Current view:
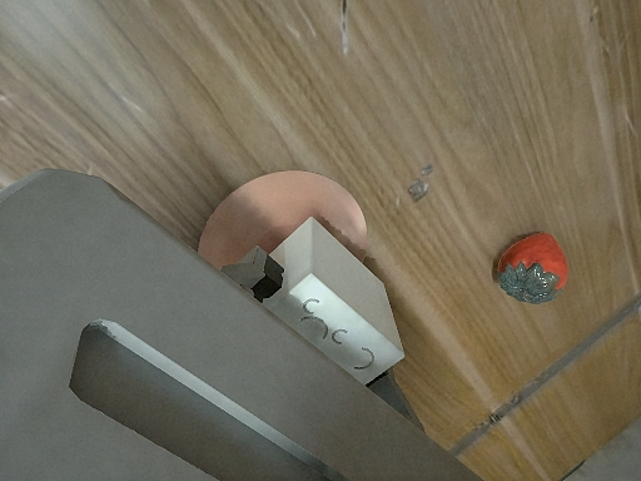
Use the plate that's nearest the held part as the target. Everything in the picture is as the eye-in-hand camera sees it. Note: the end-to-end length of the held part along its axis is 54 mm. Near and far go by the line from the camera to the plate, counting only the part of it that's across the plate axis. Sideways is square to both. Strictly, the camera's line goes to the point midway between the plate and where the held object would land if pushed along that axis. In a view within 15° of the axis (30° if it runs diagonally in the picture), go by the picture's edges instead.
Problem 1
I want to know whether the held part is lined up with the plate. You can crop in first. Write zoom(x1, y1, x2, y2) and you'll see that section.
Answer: zoom(150, 130, 410, 390)
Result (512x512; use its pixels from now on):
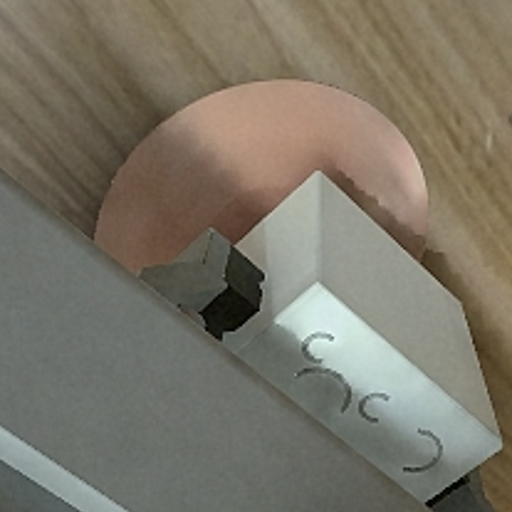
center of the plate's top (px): [282, 262]
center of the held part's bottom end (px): [317, 302]
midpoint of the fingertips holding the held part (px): [324, 358]
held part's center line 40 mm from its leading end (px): [317, 403]
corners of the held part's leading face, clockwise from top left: [172, 301], [318, 167], [462, 302], [317, 417]
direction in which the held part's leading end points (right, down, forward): [-0.02, -0.43, 0.90]
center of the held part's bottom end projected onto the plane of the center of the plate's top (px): [291, 259]
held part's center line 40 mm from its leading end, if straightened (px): [376, 398]
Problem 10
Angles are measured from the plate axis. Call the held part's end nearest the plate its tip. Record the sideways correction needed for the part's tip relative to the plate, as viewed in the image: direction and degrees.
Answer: Left, 16°
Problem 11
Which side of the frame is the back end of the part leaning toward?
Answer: Left
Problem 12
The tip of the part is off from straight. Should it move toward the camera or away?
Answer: toward
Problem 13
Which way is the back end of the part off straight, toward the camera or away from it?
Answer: Toward the camera, by 9°.
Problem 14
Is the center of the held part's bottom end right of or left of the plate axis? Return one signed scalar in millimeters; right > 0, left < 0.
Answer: 2.8
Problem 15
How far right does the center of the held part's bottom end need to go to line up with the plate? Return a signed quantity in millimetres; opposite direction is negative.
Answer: -2.8
